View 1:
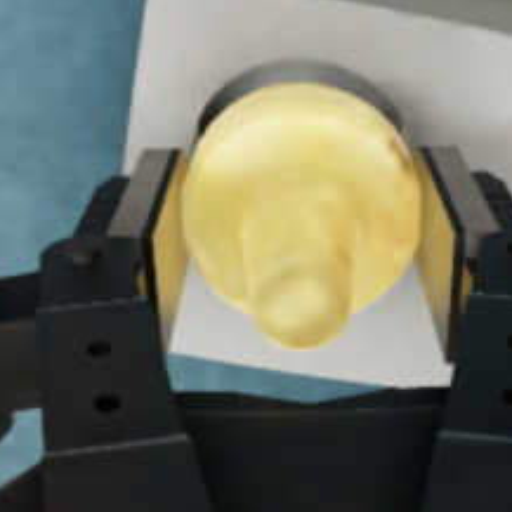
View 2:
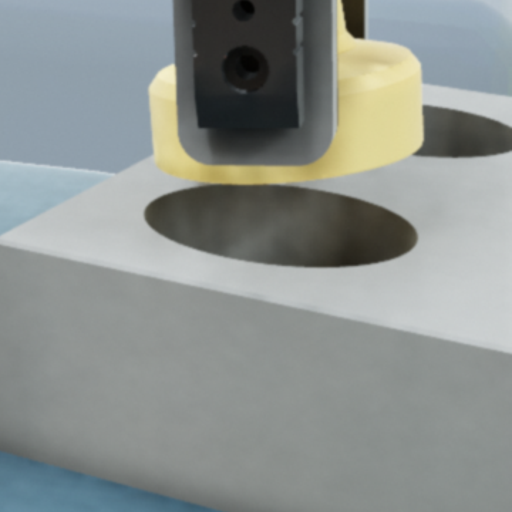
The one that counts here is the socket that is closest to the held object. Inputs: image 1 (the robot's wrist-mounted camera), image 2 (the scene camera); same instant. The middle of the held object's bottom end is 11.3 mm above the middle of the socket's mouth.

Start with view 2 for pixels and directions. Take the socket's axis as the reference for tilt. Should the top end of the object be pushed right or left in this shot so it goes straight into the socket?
Right.
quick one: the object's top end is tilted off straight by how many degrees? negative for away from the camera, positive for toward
-2°
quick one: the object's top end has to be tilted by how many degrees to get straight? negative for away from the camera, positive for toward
+2°
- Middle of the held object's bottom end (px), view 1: (300, 191)
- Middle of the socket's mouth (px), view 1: (299, 161)
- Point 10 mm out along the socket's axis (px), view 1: (298, 187)
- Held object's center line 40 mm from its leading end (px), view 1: (302, 286)
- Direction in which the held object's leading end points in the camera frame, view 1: [-0.02, -0.18, 0.98]
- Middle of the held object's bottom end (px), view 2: (288, 153)
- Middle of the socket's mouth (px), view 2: (280, 222)
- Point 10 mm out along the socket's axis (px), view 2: (286, 162)
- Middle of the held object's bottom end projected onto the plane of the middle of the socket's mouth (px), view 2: (281, 222)
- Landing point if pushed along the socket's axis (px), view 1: (301, 162)
